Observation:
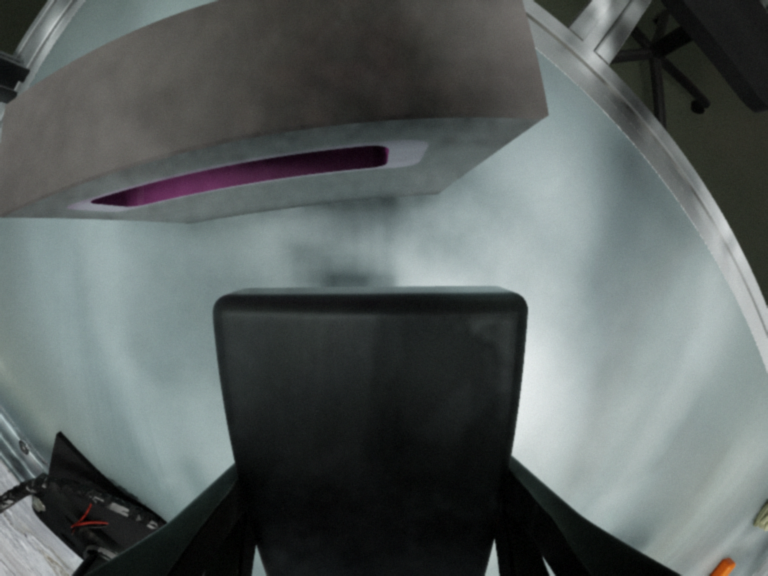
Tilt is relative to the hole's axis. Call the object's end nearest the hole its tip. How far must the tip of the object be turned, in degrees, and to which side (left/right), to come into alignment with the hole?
5 degrees, left

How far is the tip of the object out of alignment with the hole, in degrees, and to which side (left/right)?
5 degrees, right

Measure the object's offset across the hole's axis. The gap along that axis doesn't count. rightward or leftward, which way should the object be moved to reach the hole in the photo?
leftward

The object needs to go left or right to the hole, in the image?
Left

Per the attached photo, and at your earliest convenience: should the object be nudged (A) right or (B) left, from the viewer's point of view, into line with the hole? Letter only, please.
B
